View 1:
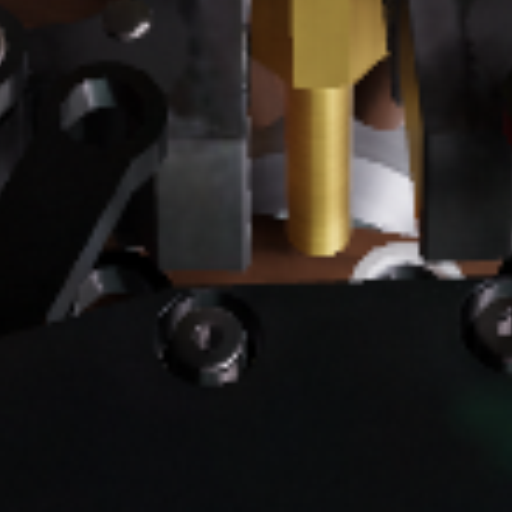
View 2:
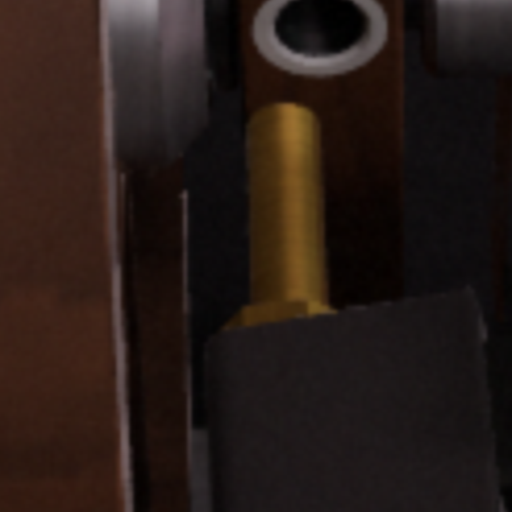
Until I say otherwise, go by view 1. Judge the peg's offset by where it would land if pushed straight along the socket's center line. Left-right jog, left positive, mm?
-7.0 mm
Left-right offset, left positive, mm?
7.0 mm
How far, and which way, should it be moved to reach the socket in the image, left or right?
7.0 mm right
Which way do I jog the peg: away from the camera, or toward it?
toward
